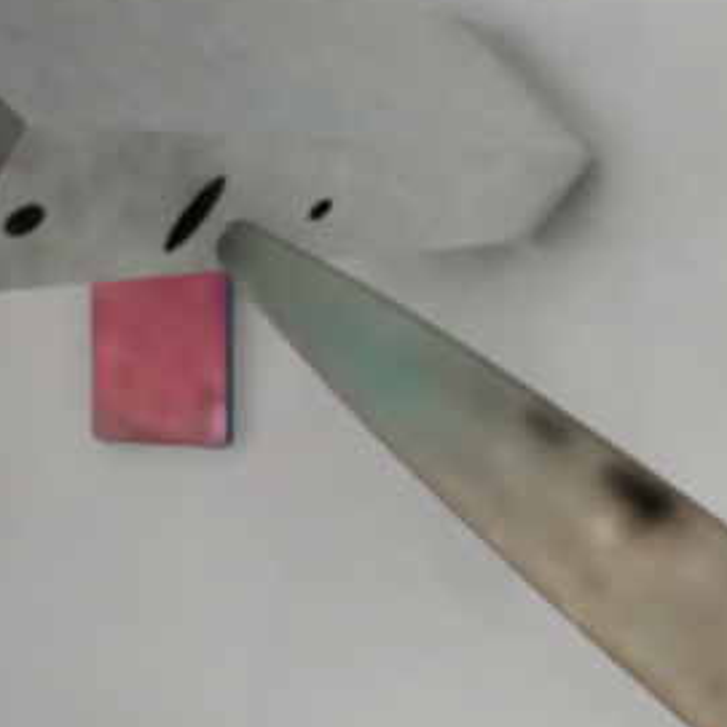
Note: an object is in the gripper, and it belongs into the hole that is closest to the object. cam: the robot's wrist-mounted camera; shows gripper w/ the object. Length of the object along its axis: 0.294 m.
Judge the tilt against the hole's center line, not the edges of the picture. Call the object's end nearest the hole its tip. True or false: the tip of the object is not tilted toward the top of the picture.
True

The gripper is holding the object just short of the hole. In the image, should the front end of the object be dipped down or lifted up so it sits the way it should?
up

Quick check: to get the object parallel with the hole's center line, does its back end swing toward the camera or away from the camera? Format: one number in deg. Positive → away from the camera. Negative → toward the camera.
1

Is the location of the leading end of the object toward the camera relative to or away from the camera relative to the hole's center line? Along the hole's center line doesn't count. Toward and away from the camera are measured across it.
away
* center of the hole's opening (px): x=195, y=214
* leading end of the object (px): x=224, y=235
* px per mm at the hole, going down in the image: 8.2
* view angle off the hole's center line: 64°
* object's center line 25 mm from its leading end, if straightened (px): x=370, y=380
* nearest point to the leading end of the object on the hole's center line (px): x=213, y=232
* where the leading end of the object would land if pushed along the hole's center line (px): x=206, y=217
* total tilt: 6°
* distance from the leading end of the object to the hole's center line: 2.4 mm
